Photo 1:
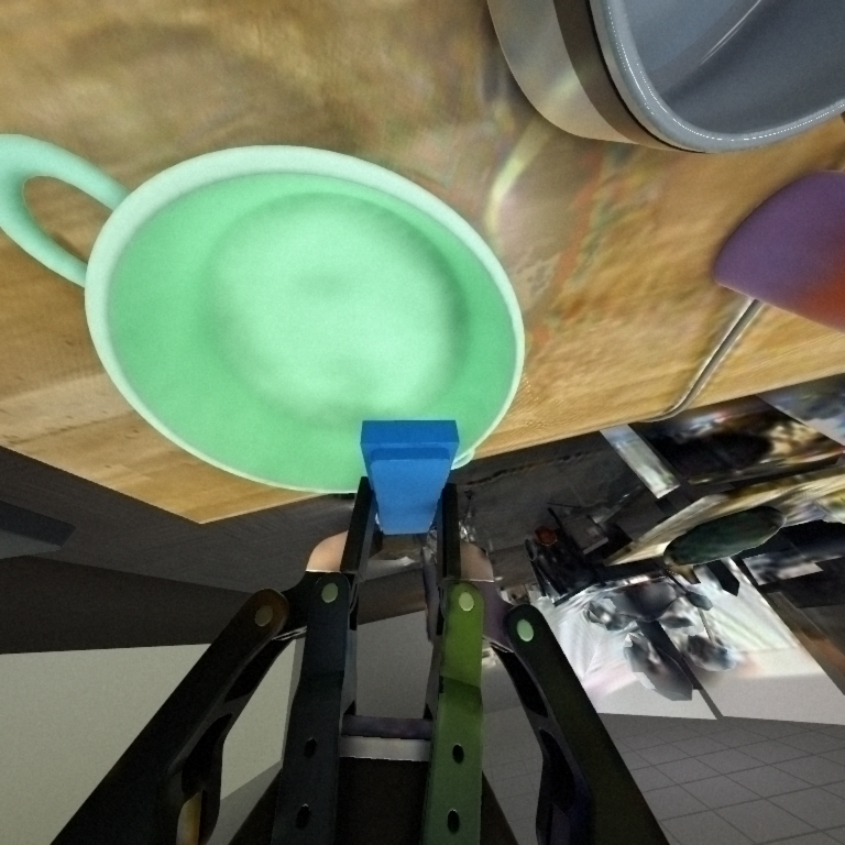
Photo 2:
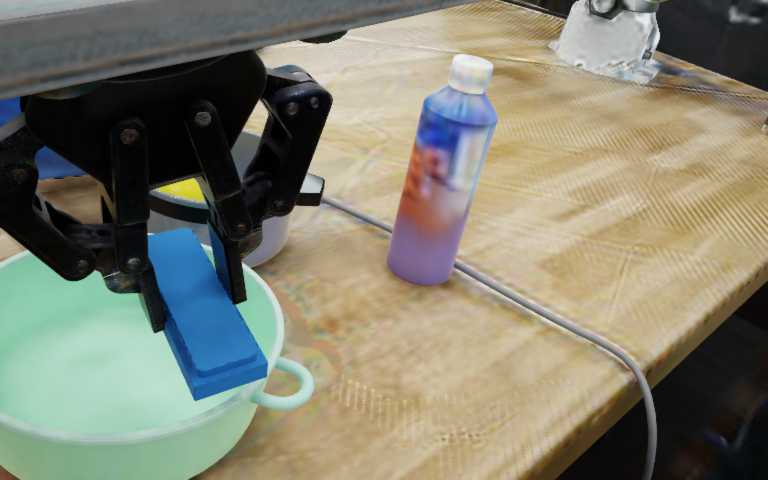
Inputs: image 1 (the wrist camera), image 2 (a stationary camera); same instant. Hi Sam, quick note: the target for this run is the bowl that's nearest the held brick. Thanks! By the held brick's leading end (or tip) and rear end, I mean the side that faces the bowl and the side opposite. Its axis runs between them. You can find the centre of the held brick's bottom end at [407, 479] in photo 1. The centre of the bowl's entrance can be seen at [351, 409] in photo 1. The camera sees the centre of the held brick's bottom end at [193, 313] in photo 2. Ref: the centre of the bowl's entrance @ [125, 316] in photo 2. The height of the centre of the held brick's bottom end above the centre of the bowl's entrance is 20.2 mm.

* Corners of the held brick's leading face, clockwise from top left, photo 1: [362, 420], [455, 419], [430, 510], [380, 512]
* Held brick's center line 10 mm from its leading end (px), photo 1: [407, 499]
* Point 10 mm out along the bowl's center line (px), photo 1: [350, 426]
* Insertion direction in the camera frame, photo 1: [-0.17, -0.74, 0.65]
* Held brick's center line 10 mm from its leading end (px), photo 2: [193, 297]
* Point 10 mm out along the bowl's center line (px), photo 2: [125, 300]
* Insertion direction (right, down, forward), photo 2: [-0.19, 0.84, 0.51]
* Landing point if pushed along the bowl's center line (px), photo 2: [191, 346]
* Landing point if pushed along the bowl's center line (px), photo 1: [402, 446]
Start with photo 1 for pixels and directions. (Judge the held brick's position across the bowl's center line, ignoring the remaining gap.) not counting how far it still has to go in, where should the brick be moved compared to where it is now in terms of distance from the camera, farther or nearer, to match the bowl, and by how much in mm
nearer, 30.7 mm
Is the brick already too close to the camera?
No
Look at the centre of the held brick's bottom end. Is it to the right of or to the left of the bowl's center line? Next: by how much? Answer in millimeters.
Right, 23.1 mm
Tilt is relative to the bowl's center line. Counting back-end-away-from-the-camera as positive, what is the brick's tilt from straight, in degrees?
5 degrees
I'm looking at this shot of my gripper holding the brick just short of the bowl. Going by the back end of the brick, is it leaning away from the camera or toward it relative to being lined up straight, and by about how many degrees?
Away from the camera, 5°
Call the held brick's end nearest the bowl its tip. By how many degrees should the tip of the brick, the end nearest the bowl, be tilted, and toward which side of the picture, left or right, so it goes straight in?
6° to the left
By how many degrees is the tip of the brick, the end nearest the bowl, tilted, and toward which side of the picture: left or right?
6° to the right
